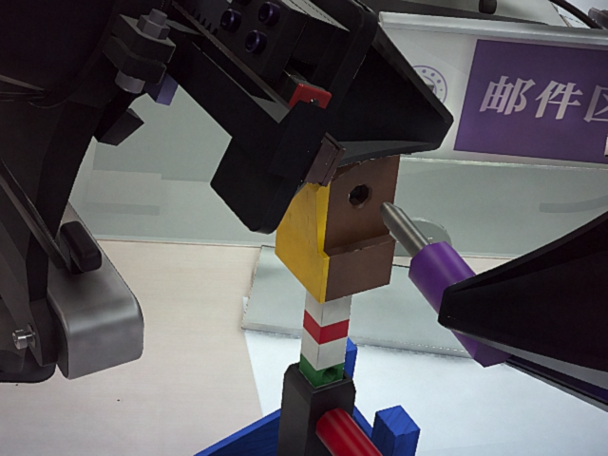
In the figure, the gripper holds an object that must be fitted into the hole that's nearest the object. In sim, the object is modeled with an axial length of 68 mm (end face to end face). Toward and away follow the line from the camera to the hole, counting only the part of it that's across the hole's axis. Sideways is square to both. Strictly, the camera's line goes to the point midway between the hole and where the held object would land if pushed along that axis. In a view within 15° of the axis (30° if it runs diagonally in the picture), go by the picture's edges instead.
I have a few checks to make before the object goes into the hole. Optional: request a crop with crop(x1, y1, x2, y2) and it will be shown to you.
crop(330, 150, 450, 270)
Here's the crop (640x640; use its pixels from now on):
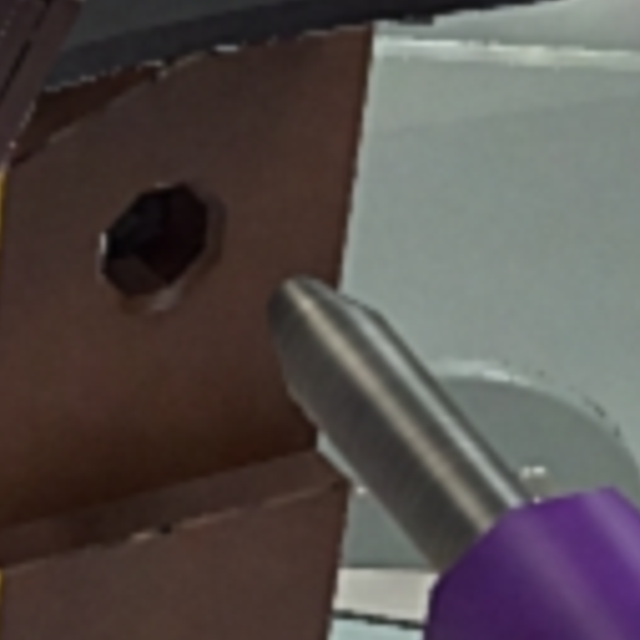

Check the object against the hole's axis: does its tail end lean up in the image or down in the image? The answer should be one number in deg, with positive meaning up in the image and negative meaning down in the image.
-5.6

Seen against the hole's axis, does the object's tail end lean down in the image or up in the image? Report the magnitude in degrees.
5.6° down

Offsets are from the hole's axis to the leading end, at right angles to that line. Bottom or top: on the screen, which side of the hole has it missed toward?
top

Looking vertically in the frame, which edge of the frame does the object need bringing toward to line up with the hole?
The bottom edge

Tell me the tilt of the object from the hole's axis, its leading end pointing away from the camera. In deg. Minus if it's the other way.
1.3
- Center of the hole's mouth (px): (161, 246)
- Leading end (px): (291, 300)
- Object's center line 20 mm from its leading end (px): (452, 496)
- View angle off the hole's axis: 45.8°
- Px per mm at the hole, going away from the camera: 11.6
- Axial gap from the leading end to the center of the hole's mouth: 11 mm
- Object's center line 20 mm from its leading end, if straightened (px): (481, 476)
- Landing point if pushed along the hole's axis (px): (191, 207)
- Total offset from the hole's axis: 3 mm
